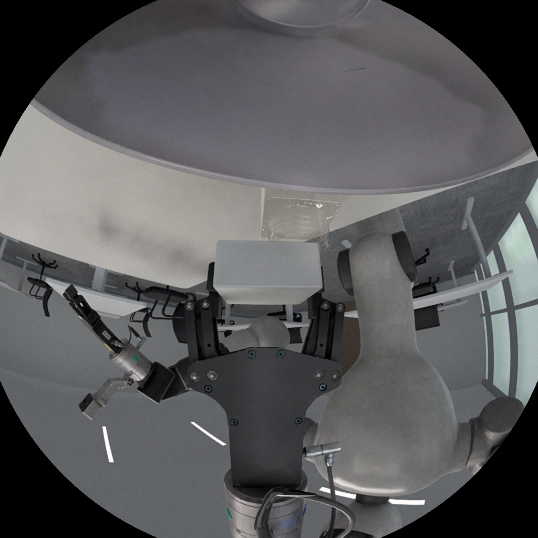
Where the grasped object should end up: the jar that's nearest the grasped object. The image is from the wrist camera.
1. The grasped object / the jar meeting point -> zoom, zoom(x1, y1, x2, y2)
zoom(130, 120, 370, 360)
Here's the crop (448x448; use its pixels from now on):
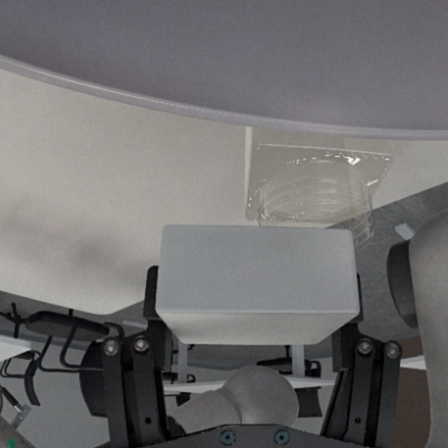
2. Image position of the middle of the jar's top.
[317, 240]
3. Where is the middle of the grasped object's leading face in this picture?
[253, 261]
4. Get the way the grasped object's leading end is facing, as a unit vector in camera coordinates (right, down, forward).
[-0.01, -0.95, 0.32]
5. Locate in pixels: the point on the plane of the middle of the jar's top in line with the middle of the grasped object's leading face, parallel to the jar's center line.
[253, 230]
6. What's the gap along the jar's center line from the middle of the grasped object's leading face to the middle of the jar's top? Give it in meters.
0.013 m
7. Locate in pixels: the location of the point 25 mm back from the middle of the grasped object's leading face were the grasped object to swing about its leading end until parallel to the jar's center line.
[254, 329]
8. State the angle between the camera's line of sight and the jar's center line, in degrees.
64.3 degrees
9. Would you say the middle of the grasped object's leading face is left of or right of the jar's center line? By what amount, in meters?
left, 0.025 m
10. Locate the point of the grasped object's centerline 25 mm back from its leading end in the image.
[253, 330]
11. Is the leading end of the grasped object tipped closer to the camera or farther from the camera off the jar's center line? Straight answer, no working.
closer
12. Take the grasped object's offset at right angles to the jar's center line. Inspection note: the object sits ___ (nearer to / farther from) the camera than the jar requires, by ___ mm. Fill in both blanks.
Nearer to, 11 mm
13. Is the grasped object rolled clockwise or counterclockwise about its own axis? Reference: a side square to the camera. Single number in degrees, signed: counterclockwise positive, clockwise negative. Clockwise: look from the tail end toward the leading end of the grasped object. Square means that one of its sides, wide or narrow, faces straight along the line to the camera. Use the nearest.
-3.3
